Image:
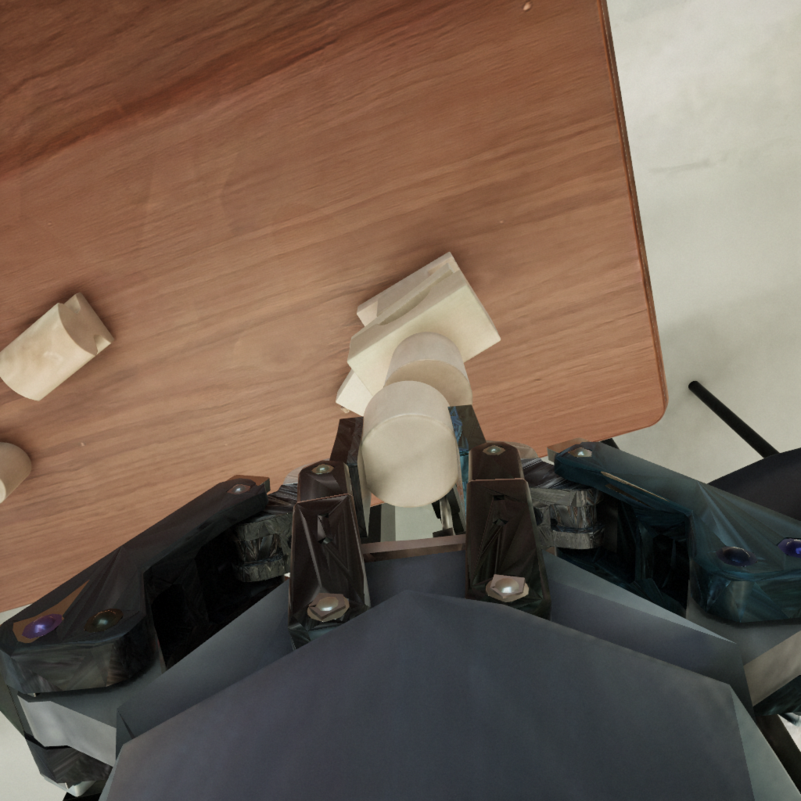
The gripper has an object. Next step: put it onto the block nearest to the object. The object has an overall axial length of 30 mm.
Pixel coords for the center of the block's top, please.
[426, 402]

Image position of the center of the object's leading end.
[407, 422]

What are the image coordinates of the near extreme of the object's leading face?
[403, 379]

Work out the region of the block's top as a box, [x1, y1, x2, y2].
[380, 359, 473, 442]

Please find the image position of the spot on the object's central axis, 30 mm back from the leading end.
[410, 462]

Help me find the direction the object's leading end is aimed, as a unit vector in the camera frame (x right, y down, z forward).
[-0.02, -0.33, 0.94]

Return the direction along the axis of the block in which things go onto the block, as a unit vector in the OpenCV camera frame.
[-0.01, -0.43, 0.90]

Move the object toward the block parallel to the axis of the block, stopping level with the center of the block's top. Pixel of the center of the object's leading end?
[406, 404]

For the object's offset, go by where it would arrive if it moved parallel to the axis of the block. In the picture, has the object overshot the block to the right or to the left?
It has overshot to the left.

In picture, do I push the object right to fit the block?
Yes

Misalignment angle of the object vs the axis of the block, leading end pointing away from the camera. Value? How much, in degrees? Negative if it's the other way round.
6
